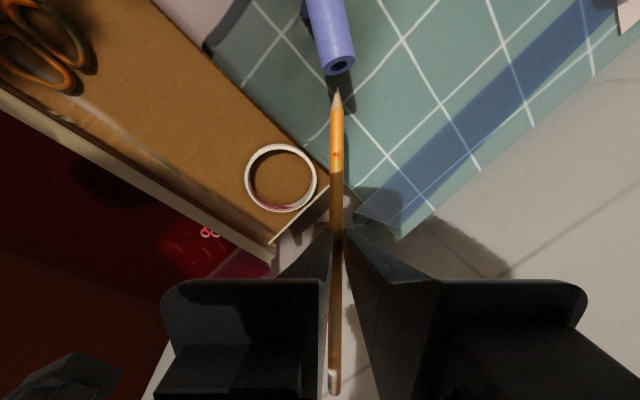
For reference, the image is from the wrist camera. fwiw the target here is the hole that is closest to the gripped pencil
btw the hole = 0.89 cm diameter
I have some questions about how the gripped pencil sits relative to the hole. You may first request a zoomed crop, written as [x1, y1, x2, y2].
[270, 30, 370, 130]
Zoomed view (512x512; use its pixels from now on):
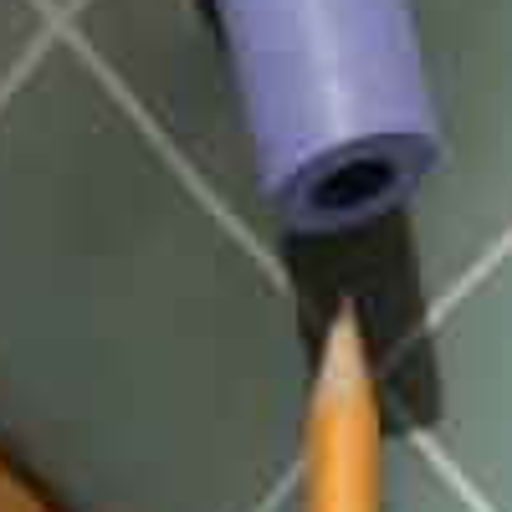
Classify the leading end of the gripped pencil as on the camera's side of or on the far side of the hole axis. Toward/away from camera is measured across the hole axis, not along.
Far side
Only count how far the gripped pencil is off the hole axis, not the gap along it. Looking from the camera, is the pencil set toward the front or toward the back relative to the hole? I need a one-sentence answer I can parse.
It is set toward the back.
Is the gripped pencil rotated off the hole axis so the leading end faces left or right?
Right
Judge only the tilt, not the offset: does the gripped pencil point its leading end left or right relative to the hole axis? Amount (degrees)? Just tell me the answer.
13° right
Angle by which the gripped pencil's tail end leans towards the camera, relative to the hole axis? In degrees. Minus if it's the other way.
11
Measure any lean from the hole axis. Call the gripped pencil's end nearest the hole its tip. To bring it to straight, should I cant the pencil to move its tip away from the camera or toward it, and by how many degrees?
Tip toward the camera, 11°
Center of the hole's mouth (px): x=352, y=185
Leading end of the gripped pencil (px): x=344, y=288
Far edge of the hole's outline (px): x=356, y=205
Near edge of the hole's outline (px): x=348, y=164
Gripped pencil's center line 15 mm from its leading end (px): x=343, y=430
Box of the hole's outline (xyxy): [309, 159, 395, 210]
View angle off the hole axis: 67°
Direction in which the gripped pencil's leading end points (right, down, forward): [0.01, -1.00, -0.01]
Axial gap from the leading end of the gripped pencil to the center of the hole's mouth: 7.0 mm
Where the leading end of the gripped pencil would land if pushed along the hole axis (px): x=328, y=219
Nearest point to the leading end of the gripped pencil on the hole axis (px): x=368, y=258
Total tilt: 17°
